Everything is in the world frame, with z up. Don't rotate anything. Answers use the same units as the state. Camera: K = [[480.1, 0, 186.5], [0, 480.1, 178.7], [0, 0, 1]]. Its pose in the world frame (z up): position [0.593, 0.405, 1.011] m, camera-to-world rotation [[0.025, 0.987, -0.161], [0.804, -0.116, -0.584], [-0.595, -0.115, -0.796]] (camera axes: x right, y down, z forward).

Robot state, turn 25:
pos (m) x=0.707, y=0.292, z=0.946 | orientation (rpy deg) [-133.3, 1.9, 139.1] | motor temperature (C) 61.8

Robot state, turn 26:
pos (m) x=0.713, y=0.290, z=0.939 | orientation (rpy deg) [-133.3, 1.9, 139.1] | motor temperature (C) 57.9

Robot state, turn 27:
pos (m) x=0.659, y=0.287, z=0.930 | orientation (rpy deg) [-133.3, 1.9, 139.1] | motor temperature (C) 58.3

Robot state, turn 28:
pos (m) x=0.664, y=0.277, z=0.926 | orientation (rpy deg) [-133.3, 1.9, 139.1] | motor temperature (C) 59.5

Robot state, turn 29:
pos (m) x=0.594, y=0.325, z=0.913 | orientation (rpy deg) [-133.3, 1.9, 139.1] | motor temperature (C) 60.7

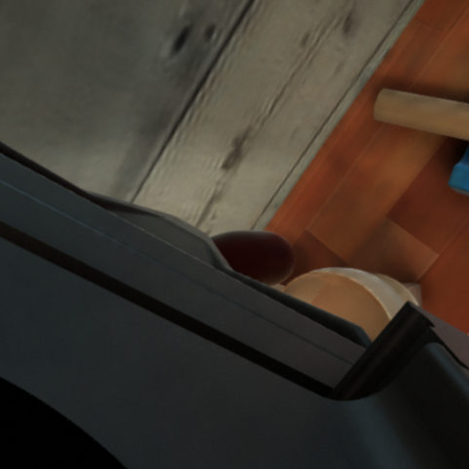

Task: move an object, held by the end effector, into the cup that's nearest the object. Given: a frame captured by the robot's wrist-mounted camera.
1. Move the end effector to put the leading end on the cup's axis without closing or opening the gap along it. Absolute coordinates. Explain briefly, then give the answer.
Now at x=0.594, y=0.325, z=0.913
Move by x=0.028, y=0.012, z=0.000
x: 0.594 + 0.028 = 0.622
y: 0.325 + 0.012 = 0.337
z: 0.913 + 0.000 = 0.913
Answer: x=0.622, y=0.337, z=0.913

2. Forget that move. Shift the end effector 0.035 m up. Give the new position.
x=0.594, y=0.325, z=0.948
